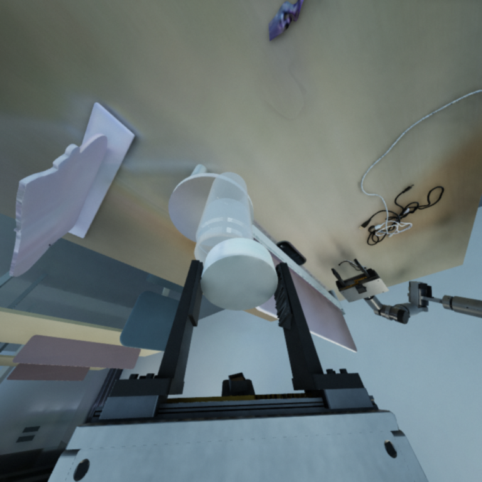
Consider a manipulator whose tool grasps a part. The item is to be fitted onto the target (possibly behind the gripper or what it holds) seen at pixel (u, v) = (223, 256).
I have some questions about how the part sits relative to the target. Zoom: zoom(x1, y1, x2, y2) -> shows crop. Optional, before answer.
zoom(140, 200, 280, 340)
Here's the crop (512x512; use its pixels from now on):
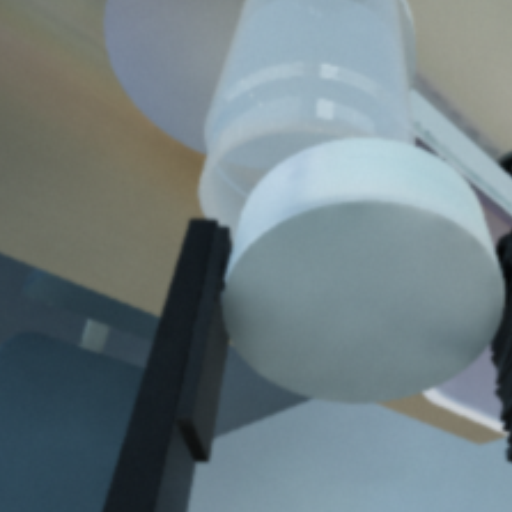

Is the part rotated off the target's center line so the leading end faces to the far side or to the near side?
far side

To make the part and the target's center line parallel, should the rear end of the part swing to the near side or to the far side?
far side

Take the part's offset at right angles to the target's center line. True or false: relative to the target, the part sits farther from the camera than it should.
False

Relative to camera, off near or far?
Near
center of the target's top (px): (306, 204)
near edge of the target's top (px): (304, 127)
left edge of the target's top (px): (198, 202)
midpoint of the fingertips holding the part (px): (363, 258)
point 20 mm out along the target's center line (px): (301, 259)
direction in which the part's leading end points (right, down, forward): [-0.04, -0.50, 0.86]
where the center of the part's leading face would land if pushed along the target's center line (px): (361, 197)
